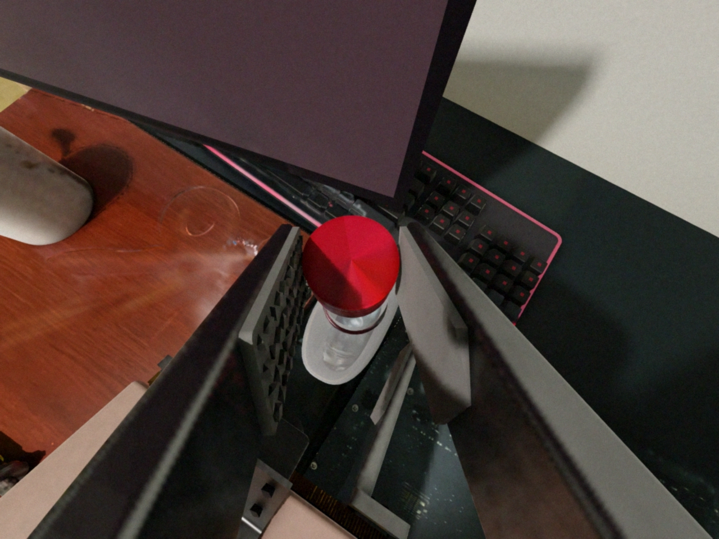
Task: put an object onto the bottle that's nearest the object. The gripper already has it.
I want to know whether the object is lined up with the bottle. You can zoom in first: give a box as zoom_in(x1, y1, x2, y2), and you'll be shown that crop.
zoom_in(250, 190, 420, 360)
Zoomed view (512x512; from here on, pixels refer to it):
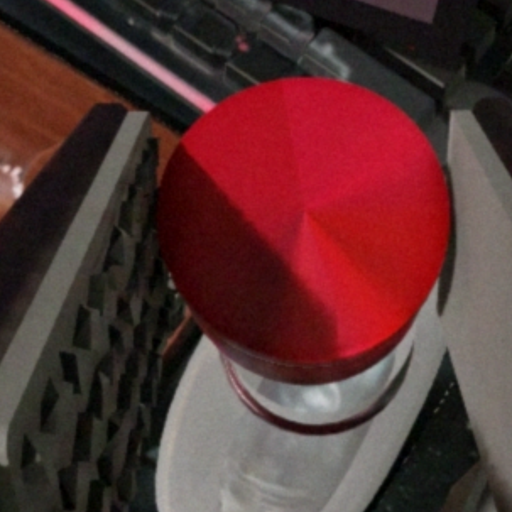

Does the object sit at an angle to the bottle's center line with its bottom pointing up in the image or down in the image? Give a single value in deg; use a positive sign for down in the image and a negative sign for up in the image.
-0.3

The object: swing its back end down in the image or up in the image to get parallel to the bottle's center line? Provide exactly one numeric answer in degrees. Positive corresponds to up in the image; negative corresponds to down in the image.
+0.3

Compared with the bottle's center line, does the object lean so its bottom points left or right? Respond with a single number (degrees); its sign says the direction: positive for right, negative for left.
+0.1

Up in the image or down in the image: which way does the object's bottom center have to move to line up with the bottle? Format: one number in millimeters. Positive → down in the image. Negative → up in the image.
+5

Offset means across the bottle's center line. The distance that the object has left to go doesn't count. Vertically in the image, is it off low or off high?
High

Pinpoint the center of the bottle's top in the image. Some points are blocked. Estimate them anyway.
(318, 312)

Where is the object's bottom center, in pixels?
(305, 256)

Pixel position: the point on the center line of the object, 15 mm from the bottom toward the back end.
(305, 219)

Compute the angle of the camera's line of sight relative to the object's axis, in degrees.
14.8°

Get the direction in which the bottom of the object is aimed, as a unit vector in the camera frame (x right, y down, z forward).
[-0.03, 0.27, 0.96]

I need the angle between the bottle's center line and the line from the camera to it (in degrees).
11.2°

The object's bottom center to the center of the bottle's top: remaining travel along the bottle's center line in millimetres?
Unclear from nearly end-on: about 0 to 12 mm. A side view would help.

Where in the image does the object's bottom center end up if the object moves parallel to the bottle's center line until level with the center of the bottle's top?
(305, 273)

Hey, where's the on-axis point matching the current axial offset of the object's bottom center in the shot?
(319, 299)

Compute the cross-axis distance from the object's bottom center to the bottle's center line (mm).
5 mm
